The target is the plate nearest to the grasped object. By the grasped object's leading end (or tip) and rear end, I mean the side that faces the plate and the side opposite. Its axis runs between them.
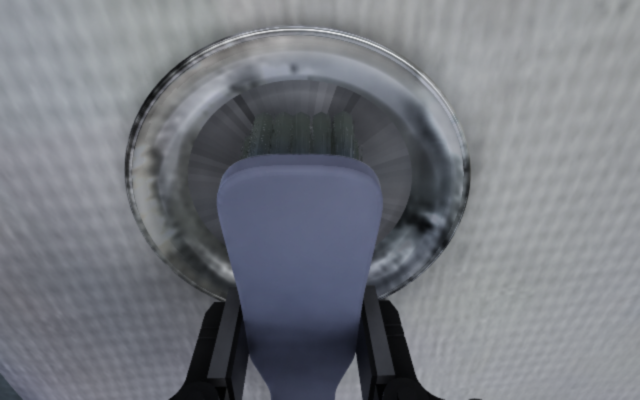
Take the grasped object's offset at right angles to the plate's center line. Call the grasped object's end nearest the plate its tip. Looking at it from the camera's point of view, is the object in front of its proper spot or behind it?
front

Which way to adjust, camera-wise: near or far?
Far.

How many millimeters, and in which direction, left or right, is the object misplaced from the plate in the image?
1 mm, right

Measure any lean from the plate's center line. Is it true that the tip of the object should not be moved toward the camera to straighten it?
Yes
